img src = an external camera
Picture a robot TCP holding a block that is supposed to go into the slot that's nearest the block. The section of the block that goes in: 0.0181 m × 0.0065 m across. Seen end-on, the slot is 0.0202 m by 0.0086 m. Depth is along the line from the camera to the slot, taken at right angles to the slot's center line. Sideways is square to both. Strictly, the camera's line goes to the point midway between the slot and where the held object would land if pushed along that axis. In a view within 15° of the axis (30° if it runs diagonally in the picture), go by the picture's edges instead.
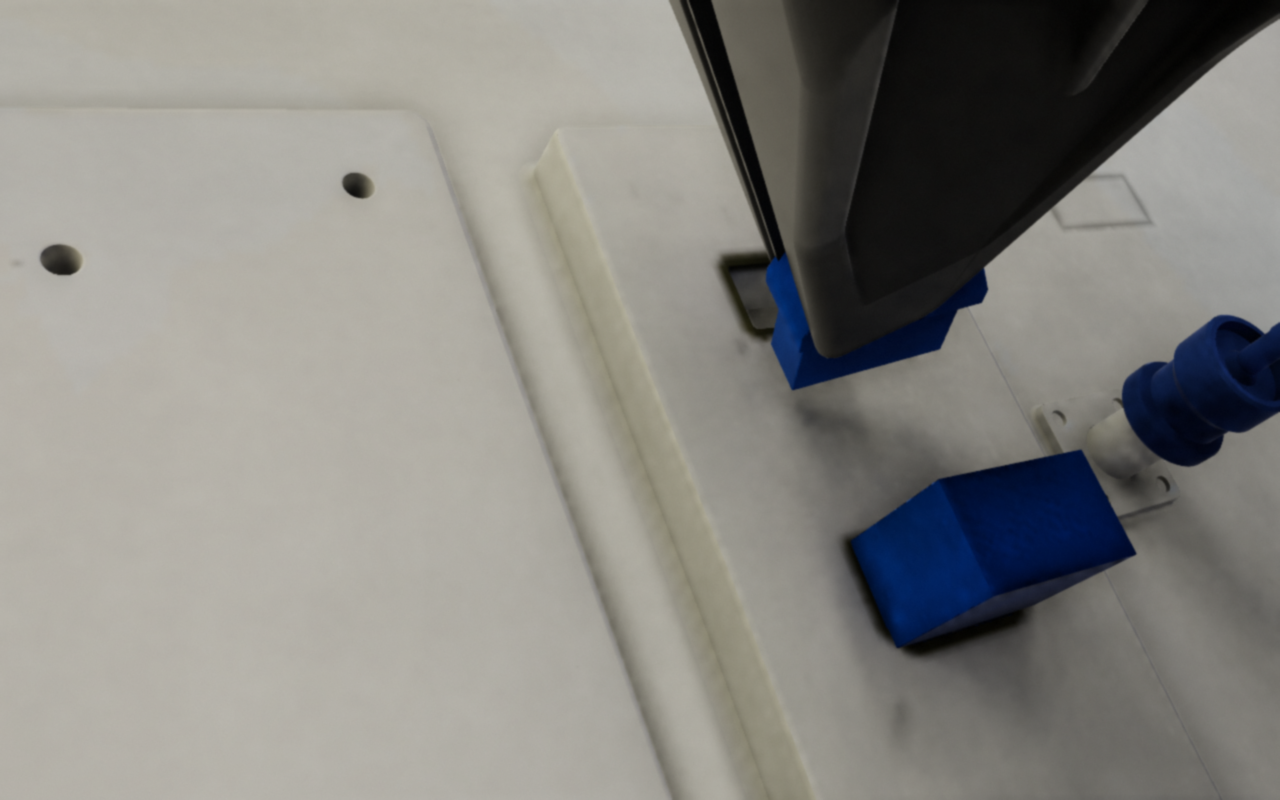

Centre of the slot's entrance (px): [808, 290]
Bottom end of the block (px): [856, 346]
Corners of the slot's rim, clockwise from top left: [727, 266], [858, 255], [886, 313], [755, 328]
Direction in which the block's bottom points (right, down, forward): [-0.04, 0.53, 0.85]
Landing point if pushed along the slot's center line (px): [818, 382]

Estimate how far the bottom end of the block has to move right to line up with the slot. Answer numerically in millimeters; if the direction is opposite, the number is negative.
-8.3

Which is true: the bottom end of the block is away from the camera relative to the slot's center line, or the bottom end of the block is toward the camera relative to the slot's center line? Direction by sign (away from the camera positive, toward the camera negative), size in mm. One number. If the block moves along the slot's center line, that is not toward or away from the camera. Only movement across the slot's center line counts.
-9.9

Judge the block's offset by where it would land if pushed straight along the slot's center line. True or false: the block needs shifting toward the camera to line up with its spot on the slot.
False

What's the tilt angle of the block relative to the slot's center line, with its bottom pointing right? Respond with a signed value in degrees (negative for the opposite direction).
17

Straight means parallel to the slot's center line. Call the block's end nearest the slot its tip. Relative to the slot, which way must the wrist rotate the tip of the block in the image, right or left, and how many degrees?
Left, 17 degrees

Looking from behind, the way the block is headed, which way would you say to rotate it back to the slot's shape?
Counterclockwise.
